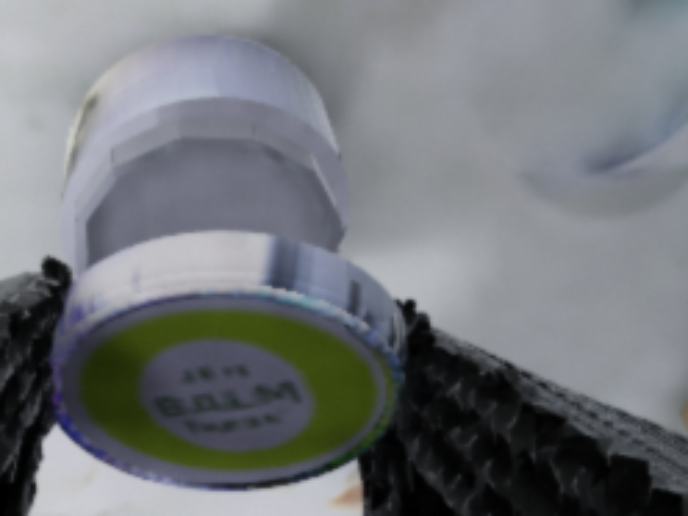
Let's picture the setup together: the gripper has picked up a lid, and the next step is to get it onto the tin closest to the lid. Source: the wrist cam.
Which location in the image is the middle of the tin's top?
[208, 250]
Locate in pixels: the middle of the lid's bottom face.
[225, 357]
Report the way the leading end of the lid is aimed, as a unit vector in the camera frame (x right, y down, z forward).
[0.08, -0.73, 0.68]
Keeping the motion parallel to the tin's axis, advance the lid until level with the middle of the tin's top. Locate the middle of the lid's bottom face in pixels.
[213, 249]
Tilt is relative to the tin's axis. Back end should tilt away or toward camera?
toward
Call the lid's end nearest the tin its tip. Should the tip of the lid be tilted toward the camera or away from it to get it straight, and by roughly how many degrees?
Away from the camera, 6°
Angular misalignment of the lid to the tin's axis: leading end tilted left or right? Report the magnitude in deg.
8 degrees right
